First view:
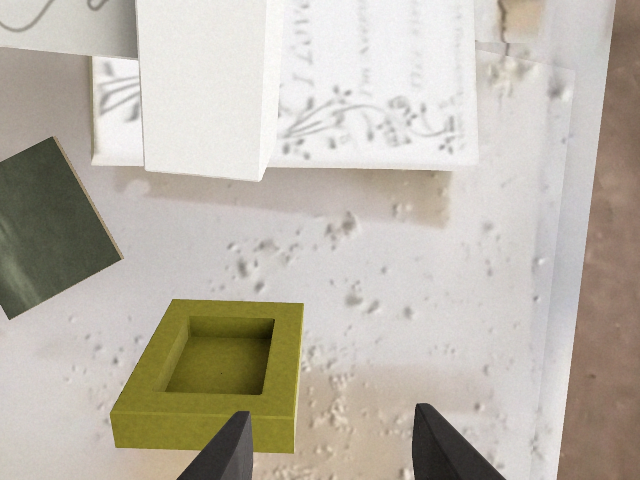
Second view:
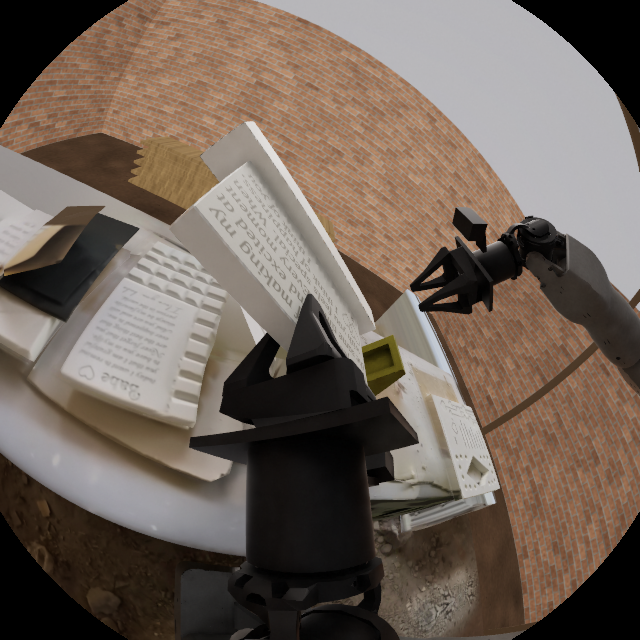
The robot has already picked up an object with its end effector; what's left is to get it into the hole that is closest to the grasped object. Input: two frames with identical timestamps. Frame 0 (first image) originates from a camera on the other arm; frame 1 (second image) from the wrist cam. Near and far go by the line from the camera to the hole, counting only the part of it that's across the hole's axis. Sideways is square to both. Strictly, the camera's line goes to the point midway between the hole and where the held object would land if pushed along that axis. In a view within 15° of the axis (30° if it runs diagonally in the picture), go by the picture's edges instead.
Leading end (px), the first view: x=217, y=156
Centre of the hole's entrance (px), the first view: x=220, y=350
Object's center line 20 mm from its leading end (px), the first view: x=218, y=96
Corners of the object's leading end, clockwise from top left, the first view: x=142, y=171, x=183, y=135, x=276, y=144, x=260, y=183
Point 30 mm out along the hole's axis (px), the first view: x=216, y=287
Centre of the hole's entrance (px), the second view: x=375, y=360
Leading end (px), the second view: x=357, y=326
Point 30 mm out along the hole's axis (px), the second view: x=368, y=350
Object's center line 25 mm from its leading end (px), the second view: x=349, y=313
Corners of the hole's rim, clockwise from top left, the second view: x=357, y=354, x=388, y=343, x=394, y=365, x=361, y=377
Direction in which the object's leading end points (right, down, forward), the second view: [0.48, 0.62, 0.62]
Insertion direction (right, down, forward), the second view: [0.50, 0.56, 0.66]
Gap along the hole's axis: 8.43 cm
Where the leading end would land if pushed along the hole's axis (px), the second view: x=378, y=356
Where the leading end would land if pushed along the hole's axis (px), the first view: x=228, y=360
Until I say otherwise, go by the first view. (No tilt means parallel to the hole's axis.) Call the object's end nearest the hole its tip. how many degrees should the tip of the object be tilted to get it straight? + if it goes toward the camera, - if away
+2°
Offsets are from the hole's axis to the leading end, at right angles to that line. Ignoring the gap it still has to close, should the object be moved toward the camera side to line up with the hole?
No
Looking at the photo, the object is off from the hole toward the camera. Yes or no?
Yes
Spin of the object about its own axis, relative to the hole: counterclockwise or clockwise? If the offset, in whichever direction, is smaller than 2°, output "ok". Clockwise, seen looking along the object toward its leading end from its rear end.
ok
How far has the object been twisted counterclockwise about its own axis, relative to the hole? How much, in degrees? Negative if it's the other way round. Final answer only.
0
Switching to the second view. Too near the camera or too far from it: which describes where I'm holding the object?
Too far from it.
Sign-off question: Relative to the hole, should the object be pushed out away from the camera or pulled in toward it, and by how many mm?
In toward the camera, 2.3 mm
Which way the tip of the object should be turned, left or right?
It should be turned to the right.
